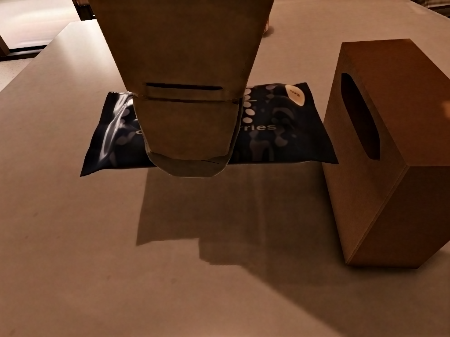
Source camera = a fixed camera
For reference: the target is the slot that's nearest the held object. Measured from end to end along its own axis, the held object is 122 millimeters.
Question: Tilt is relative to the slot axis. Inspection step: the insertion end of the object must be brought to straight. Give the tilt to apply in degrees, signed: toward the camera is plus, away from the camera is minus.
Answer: 5°
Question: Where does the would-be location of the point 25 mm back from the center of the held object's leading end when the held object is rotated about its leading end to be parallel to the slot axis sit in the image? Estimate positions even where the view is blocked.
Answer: [271, 117]
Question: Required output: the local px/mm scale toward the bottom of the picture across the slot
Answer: 2.1
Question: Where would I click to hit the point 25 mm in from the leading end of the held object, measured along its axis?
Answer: [271, 118]
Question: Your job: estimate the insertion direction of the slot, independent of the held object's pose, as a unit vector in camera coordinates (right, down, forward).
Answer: [0.99, 0.00, -0.12]
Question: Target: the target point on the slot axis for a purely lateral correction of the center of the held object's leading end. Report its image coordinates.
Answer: [324, 111]
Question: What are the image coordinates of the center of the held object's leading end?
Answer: [320, 116]
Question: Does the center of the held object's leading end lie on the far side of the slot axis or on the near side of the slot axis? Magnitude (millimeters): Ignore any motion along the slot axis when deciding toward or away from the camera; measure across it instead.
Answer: 6.8 mm to the far side
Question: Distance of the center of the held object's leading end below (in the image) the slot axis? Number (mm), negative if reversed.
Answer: +2.4
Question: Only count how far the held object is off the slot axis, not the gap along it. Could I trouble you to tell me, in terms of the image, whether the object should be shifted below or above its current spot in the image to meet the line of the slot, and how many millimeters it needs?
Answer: Above, 2.4 mm
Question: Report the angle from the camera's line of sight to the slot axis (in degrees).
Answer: 70
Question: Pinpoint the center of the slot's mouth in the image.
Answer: [356, 110]
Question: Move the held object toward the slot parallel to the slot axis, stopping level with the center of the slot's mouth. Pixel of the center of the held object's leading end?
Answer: [351, 115]
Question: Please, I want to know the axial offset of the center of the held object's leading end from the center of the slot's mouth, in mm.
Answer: 15.0
